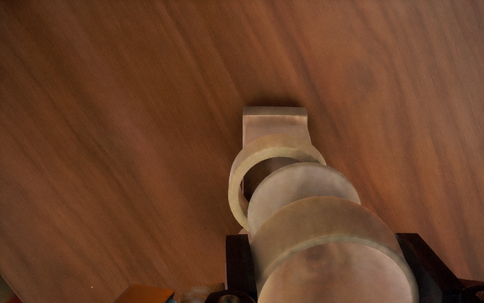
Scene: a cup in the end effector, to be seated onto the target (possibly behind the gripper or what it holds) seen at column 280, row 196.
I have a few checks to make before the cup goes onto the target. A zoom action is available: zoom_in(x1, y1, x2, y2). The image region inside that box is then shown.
zoom_in(180, 63, 420, 303)
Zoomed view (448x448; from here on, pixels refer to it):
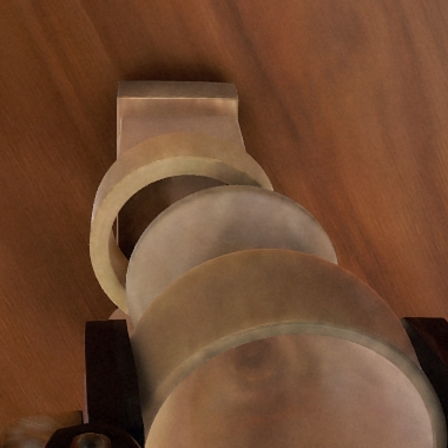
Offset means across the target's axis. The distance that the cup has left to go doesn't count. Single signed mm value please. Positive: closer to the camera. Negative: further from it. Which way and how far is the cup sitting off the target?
-3
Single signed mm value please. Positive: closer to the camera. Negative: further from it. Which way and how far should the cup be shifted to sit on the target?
3
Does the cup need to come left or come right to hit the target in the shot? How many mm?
Left, 8 mm
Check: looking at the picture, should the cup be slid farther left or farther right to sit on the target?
Farther left
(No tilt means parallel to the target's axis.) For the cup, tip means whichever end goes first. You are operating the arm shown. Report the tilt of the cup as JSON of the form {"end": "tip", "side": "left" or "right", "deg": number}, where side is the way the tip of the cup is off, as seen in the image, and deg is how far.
{"end": "tip", "side": "left", "deg": 4.1}
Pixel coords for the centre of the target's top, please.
[187, 248]
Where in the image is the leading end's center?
[230, 279]
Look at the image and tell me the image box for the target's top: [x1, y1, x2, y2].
[89, 156, 286, 333]
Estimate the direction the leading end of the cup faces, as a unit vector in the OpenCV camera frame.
[-0.04, -0.35, 0.93]
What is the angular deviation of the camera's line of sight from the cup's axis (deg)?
28.6
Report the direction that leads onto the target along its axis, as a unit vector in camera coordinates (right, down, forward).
[0.03, -0.37, 0.93]
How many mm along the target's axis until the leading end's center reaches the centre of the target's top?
9 mm
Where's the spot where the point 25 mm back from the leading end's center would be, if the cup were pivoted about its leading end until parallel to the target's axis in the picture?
[241, 348]
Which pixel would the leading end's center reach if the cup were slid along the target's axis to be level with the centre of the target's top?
[226, 258]
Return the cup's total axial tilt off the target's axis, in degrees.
4.1
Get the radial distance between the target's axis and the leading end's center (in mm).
8
